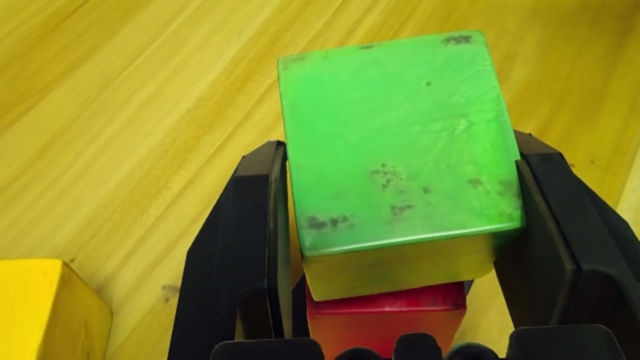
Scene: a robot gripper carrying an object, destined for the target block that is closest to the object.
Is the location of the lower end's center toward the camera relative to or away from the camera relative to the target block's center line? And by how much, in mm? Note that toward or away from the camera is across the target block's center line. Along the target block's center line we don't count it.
0.4 mm away
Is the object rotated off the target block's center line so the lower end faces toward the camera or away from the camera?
Away
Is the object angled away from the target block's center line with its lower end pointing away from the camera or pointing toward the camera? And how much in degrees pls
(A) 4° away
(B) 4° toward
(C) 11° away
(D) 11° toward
C
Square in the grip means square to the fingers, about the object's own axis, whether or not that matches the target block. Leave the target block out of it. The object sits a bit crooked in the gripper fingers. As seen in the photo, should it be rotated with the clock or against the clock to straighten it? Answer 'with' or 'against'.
with
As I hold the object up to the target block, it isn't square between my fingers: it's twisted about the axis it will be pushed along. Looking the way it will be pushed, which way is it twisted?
Counterclockwise
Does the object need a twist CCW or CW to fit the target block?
It needs a 6° twist CW.
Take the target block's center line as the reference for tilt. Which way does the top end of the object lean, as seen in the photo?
Right
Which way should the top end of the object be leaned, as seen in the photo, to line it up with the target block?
Left
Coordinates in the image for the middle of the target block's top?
(380, 238)
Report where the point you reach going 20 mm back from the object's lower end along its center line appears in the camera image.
(391, 174)
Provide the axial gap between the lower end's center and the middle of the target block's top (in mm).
14.5
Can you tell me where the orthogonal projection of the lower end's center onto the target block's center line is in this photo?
(383, 209)
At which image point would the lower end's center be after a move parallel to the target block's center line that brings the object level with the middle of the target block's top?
(382, 237)
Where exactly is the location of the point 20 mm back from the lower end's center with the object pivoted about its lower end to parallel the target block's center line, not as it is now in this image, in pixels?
(390, 158)
